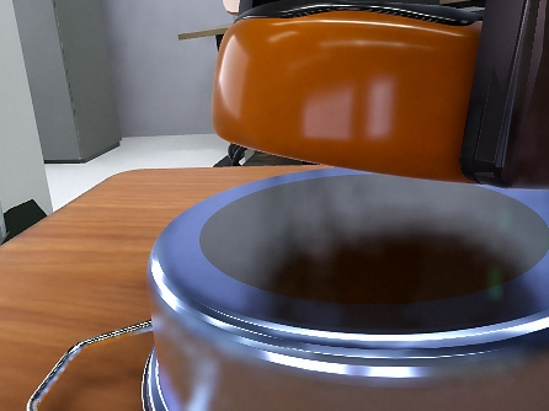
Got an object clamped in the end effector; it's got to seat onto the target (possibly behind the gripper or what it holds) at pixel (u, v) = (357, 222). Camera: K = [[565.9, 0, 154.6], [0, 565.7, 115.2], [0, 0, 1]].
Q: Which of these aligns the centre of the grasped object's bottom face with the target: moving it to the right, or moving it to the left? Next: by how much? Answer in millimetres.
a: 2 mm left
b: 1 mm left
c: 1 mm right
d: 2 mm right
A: b

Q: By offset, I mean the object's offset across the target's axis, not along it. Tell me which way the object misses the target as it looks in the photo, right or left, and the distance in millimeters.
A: Right, 1 millimeter

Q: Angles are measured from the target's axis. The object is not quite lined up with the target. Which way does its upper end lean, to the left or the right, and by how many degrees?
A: To the right, 13°

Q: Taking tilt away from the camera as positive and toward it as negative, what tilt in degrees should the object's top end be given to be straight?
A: -10°

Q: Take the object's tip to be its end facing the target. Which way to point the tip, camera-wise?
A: Away from the camera.
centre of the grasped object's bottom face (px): [357, 154]
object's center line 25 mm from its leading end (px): [375, 28]
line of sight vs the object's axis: 84 degrees
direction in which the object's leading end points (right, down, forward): [-0.12, 0.99, 0.08]
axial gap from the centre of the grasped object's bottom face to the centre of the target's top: 15 mm
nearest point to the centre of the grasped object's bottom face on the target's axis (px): [350, 153]
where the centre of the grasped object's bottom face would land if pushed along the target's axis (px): [363, 224]
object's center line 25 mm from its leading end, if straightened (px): [345, 29]
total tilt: 16 degrees
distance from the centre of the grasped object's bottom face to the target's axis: 1 mm
